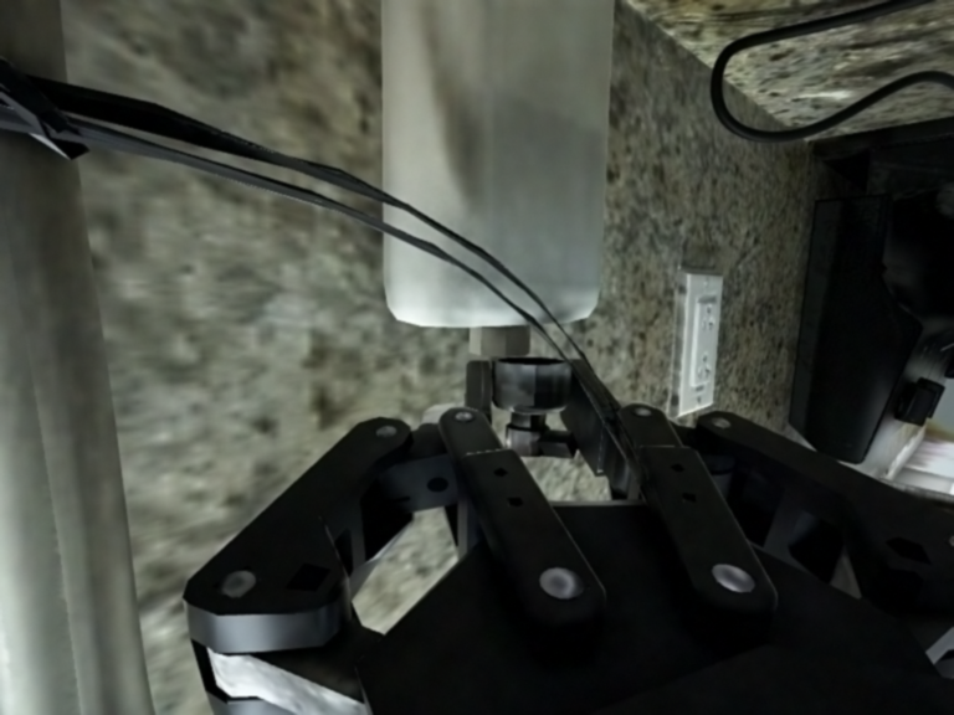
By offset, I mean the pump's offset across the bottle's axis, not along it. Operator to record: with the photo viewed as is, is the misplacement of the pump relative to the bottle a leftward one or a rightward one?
Rightward
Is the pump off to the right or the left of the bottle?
It's off to the right.
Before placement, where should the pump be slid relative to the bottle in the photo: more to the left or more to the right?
It should be slid more to the left.
